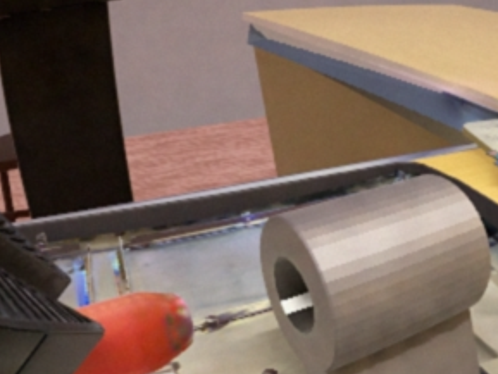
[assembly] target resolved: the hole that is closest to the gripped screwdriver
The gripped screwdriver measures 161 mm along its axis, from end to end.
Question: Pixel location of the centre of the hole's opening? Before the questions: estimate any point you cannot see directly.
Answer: (293, 296)
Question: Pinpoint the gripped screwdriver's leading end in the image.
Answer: (185, 315)
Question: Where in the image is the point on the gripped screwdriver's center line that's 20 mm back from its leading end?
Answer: (115, 339)
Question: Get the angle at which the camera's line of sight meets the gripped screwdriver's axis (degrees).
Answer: 72 degrees
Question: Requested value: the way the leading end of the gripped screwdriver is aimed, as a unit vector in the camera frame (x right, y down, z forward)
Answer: [0.78, -0.19, 0.60]
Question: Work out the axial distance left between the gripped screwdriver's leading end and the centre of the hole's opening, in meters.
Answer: 0.0306 m
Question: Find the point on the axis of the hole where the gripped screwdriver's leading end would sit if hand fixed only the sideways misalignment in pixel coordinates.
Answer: (189, 328)
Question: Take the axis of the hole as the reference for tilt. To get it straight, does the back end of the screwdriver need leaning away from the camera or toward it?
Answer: Away from the camera
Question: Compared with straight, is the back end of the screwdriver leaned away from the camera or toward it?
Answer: Toward the camera
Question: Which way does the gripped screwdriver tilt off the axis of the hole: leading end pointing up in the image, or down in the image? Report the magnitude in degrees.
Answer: Up, 4 degrees
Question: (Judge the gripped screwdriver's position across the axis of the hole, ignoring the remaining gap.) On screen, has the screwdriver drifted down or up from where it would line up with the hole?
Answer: Up
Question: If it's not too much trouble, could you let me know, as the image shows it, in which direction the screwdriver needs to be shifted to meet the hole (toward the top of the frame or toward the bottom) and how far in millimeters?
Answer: Toward the bottom of the frame, 3.6 mm
